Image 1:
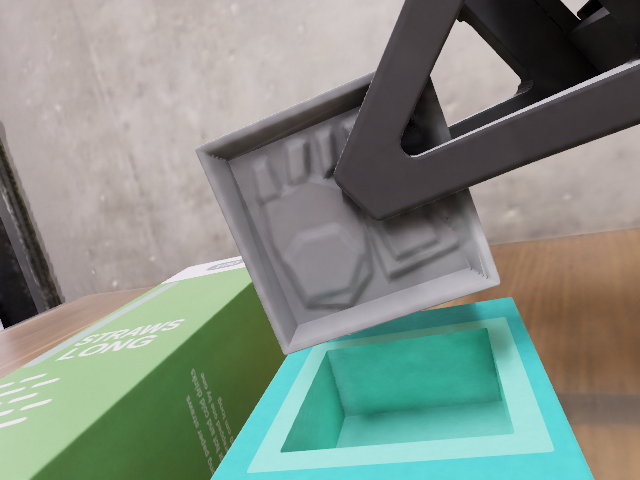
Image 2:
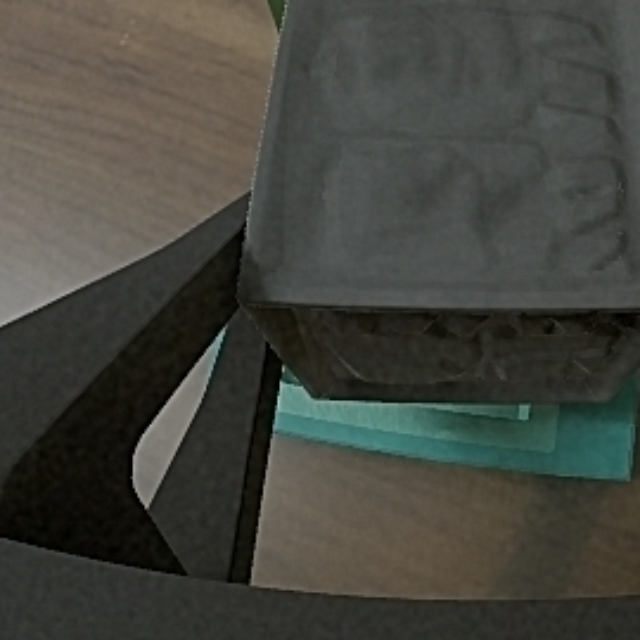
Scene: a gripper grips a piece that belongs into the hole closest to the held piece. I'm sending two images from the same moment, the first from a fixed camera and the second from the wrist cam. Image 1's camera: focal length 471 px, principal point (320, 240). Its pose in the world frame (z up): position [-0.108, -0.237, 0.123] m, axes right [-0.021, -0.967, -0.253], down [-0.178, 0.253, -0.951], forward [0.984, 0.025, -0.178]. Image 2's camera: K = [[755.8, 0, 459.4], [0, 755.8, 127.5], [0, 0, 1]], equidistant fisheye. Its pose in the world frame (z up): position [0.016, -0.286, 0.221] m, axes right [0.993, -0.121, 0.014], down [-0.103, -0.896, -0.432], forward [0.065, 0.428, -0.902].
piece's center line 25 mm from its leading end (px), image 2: (463, 209)
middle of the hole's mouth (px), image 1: (397, 381)
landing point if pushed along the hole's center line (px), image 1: (404, 365)
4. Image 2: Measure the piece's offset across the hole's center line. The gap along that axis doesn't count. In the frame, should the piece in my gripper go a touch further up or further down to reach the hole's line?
up
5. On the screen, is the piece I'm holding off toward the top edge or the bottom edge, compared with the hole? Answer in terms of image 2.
bottom
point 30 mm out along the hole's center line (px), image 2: (416, 246)
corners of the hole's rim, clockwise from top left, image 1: (326, 350), (487, 327), (515, 433), (279, 452)
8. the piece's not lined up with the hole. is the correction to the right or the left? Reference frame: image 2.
to the left
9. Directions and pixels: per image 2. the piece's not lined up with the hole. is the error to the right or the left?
to the right
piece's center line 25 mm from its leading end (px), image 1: (354, 206)
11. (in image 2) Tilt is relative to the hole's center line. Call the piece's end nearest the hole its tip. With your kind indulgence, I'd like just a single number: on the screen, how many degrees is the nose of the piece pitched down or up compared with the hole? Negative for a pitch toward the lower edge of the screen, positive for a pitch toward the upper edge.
-7.1°
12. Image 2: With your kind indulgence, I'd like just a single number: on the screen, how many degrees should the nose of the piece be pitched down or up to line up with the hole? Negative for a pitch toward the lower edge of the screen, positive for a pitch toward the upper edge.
+7.1°
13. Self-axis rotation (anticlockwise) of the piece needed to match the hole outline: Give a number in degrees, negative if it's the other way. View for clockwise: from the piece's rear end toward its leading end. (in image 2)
-7.2
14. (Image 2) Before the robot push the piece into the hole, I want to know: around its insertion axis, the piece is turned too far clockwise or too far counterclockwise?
Too far counterclockwise
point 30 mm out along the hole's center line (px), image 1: (372, 281)
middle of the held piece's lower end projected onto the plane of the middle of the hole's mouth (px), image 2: (459, 296)
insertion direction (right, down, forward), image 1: [0.25, 0.95, 0.18]
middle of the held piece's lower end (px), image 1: (385, 287)
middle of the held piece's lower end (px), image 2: (461, 267)
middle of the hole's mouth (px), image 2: (421, 284)
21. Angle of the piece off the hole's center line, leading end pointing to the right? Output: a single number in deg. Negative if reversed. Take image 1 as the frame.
7.1
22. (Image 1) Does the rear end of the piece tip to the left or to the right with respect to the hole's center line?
left
